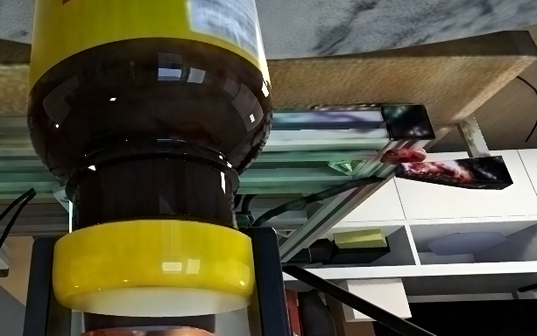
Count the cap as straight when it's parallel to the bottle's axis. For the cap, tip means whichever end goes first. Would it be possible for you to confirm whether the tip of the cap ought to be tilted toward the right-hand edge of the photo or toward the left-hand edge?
It ought to be tilted toward the left-hand edge.
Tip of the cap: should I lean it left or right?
Left.
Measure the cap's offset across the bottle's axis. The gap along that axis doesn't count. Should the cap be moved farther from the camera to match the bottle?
Yes
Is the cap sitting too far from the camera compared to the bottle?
No
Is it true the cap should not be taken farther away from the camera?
No
